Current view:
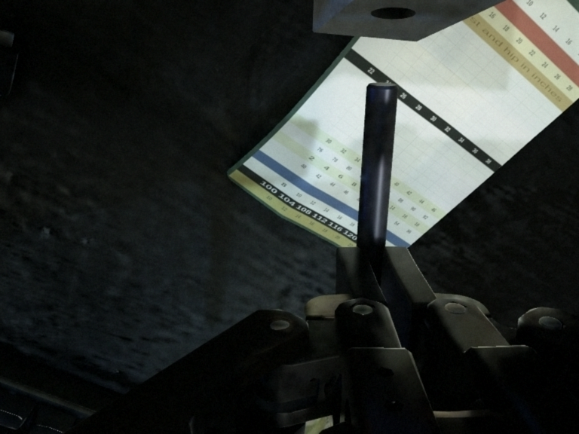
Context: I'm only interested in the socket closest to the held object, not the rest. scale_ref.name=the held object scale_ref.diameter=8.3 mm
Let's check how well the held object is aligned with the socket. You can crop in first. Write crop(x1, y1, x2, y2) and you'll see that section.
crop(270, 0, 500, 230)
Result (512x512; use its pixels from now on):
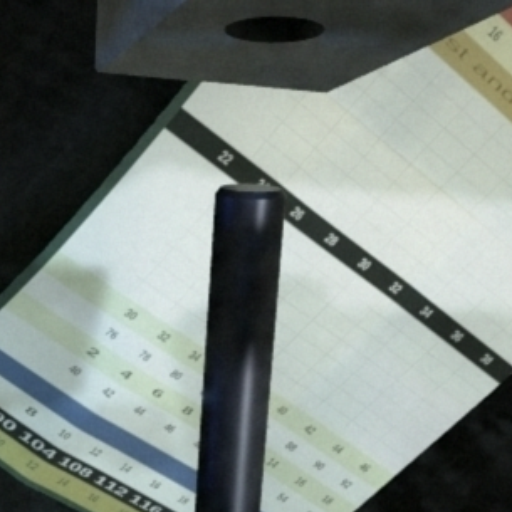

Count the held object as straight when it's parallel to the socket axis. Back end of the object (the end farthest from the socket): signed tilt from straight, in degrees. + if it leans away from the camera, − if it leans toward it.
15°

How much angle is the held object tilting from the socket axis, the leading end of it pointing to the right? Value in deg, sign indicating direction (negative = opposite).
+1

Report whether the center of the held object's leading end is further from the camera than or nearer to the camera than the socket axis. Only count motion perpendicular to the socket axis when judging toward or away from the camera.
Further

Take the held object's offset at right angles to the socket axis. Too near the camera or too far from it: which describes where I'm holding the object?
Too far from it.

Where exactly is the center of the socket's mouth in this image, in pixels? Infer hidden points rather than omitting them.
x=274, y=30

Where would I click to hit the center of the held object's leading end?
x=250, y=187

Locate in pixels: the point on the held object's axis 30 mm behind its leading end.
x=233, y=432

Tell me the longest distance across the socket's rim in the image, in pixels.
101 px

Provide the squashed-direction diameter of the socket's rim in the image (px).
26 px

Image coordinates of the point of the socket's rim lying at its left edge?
x=223, y=30

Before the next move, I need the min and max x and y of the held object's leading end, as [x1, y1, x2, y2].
[215, 183, 286, 192]

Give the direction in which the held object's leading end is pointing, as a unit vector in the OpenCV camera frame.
[0.02, -0.94, -0.34]

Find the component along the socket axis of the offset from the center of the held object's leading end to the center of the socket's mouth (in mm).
16 mm

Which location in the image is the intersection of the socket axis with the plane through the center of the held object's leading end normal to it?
x=266, y=176

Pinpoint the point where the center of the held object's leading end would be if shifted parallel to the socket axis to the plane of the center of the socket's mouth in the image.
x=257, y=49

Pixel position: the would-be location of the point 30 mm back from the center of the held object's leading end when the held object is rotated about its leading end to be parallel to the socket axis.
x=238, y=443
